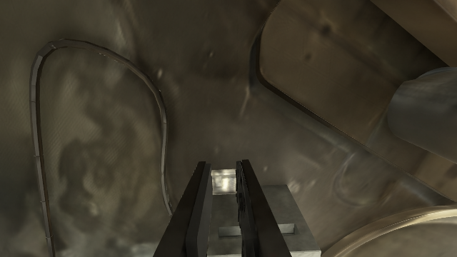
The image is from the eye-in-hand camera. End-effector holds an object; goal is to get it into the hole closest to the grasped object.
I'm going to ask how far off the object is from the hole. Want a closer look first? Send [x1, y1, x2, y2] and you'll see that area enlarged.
[180, 127, 310, 257]
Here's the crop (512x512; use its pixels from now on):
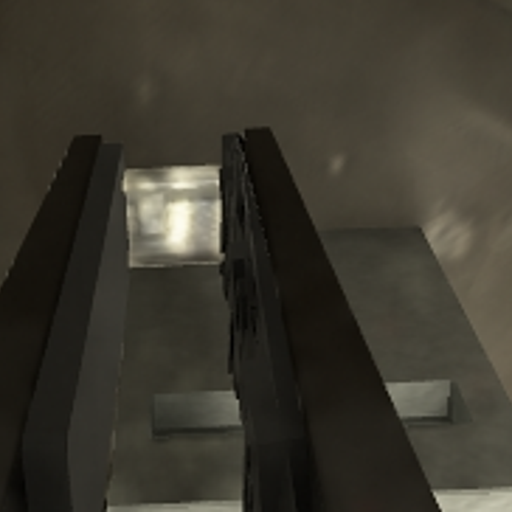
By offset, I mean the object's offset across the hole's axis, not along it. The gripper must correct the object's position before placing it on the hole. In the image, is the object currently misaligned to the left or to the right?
To the left
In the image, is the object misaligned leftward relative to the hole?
Yes
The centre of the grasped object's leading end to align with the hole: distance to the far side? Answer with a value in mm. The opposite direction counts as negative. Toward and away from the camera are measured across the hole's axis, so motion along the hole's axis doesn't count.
0.4
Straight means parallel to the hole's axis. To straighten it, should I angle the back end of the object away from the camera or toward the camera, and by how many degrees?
Toward the camera, 6 degrees
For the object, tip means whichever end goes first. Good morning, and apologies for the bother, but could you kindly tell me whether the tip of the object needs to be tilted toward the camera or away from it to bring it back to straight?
Away
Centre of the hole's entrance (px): [207, 412]
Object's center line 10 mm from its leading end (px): [174, 193]
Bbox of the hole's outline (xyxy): [146, 389, 271, 438]
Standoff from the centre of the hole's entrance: 30.3 mm
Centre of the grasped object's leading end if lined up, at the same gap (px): [200, 254]
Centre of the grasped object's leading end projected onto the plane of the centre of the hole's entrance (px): [187, 416]
